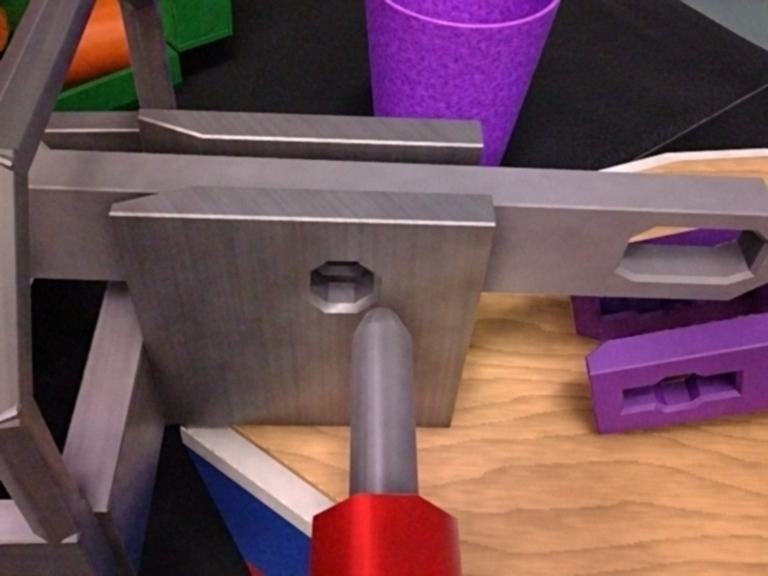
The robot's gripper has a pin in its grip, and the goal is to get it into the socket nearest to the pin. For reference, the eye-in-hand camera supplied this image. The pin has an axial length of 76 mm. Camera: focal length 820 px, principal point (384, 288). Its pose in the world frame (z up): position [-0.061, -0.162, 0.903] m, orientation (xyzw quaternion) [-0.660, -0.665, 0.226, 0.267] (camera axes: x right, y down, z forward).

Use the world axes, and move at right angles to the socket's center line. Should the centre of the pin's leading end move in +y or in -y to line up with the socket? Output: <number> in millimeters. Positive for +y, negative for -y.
-5.7
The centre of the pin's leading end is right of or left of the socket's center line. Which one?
Right
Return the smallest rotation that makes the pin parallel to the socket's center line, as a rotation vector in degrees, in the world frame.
[0, 5, 0]
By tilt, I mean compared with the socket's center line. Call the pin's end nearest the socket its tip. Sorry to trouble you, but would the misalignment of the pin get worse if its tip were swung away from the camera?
Yes
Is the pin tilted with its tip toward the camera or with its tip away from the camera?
It's tilted 5° with its tip away from the camera.
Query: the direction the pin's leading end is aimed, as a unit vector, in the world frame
[-1.00, 0.01, -0.08]
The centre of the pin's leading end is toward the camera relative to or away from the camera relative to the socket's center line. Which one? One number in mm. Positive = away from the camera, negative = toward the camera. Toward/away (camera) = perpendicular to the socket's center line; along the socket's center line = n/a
3.0
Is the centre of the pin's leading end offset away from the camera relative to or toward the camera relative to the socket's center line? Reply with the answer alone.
Away
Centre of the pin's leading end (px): (381, 316)
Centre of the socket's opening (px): (342, 287)
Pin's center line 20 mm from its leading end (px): (382, 433)
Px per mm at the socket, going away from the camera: 4.6
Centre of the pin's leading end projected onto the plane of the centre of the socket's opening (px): (380, 300)
